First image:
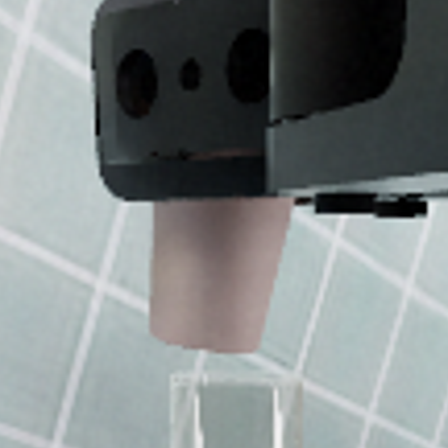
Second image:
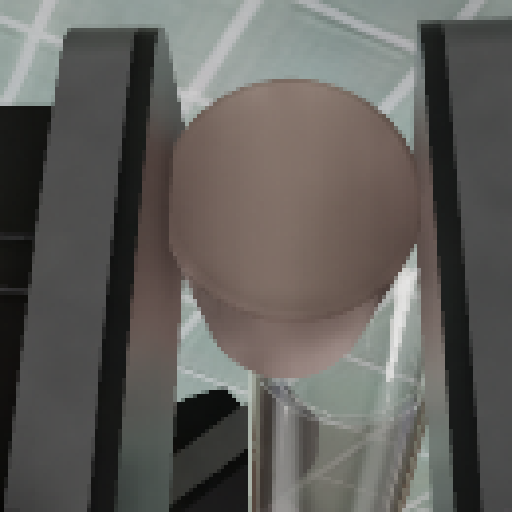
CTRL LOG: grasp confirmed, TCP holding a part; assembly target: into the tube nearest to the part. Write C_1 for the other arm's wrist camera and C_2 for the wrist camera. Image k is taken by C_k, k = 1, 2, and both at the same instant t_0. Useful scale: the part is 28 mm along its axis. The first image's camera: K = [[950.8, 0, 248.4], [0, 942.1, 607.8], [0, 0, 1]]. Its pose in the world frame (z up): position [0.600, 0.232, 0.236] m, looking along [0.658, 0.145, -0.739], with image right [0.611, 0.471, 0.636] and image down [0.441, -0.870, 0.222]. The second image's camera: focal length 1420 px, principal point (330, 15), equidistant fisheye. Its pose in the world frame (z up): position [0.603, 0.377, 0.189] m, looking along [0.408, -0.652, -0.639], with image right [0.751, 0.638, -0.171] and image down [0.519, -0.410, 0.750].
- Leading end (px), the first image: (203, 342)
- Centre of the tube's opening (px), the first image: (237, 374)
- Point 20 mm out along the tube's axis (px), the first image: (237, 226)
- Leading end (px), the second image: (285, 299)
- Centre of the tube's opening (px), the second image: (348, 331)
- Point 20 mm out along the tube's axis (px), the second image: (362, 222)
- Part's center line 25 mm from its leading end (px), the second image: (291, 205)
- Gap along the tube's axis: 4 mm
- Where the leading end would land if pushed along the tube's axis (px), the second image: (284, 322)
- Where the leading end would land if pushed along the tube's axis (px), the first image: (204, 375)
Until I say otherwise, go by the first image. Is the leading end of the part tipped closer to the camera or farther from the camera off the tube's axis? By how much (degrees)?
Farther, 7.7 deg
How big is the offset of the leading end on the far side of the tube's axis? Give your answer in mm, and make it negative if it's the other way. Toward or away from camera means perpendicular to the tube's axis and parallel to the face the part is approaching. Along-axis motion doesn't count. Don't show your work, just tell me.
-4
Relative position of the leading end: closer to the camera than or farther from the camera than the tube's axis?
Closer
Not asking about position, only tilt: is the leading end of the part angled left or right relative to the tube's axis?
Left
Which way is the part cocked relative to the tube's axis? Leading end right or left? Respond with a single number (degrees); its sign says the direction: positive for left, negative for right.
8.4
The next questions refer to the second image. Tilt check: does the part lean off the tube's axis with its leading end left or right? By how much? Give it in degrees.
Left, 0.8 deg
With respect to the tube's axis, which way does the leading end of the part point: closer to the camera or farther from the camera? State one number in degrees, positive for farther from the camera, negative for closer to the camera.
11.4
